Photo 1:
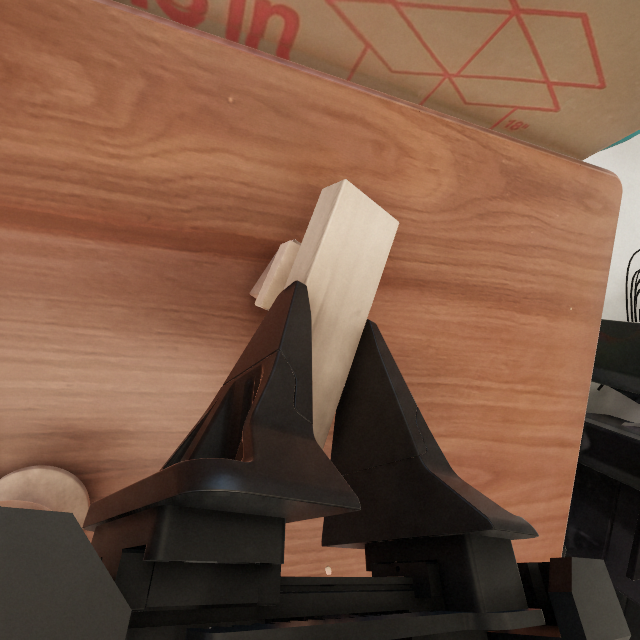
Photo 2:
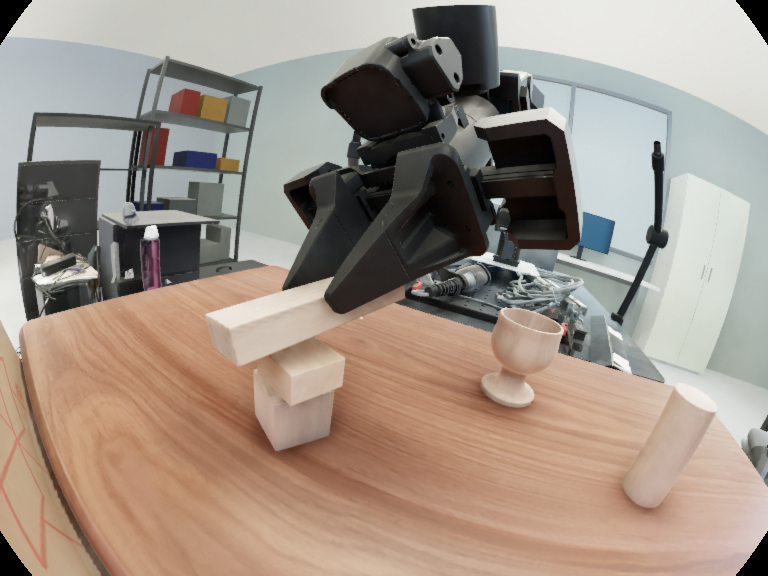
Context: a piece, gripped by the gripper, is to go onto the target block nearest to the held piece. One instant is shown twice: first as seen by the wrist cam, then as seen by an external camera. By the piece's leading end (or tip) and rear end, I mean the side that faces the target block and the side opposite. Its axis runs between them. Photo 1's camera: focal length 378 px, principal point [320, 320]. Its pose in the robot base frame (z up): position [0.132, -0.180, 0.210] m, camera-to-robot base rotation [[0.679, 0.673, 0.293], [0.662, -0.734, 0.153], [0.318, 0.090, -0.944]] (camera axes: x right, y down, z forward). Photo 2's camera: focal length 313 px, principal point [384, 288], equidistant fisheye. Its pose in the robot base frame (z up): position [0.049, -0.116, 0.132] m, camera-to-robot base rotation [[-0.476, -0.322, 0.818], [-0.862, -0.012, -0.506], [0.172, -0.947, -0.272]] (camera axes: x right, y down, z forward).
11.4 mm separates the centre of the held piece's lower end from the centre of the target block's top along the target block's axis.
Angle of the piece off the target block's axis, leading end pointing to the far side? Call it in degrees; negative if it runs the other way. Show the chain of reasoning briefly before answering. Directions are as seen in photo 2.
Leading end at [317, 321]
10 mm back along its center line: [313, 299]
If it were straight, that would be at [319, 300]
The difference has a component of 0.8 px to the far side
At about 0.78 px/mm, that's 0.8 / 0.78 = 1.0 mm
Its rear end leans asin(1.0 / 10) = 6° that way, so its leading end points to the near side
Answer: -6
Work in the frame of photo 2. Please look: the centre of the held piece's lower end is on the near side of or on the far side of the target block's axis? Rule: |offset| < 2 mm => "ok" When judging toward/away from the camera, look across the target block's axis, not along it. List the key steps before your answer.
Photo 2: leading end at [317, 321], target block at [300, 350]
Photo 1: leading end at [311, 314], target block at [307, 288]
Let g be the gap along the axis, d the offset away from photo 2's camera, and s the offset to the right in photo 2
s ≈ 6.4 mm
In photo 2 it looks 13.5 mm out along the axis: 0.87 g + 0.49 d - 0.01 s = 13.5
In photo 1 it looks 9.6 mm across the axis (down is positive): 0.87 d + 0.5 s = 9.6
Solving: g = 11.4 mm, d = 7.4 mm
Answer: far side
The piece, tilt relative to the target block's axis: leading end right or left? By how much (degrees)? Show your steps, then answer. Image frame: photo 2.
Leading end at [317, 321]
10 mm back along its center line: [313, 299]
If it were straight, that would be at [319, 300]
The difference has a component of 6.0 px left
At about 2.3 px/mm, that's 6.0 / 2.3 = 2.6 mm
Its rear end leans asin(2.6 / 10) = 15° that way, so its leading end points right
Answer: right, 15°
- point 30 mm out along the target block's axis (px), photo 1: [334, 289]
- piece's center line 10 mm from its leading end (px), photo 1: [326, 315]
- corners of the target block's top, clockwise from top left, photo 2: [255, 342], [308, 331], [347, 358], [290, 376]
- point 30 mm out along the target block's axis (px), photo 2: [306, 284]
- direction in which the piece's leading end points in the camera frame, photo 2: [0.10, 0.97, 0.23]
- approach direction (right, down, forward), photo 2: [-0.17, 0.95, 0.27]
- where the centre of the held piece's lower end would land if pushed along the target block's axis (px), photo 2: [315, 344]
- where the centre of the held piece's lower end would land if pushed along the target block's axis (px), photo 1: [302, 312]
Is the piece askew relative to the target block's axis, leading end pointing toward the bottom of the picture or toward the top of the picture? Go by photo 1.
down
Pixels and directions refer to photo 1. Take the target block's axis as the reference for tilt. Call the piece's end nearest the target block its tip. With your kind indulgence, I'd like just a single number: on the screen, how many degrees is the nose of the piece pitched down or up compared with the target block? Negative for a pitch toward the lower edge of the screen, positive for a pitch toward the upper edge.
-4°
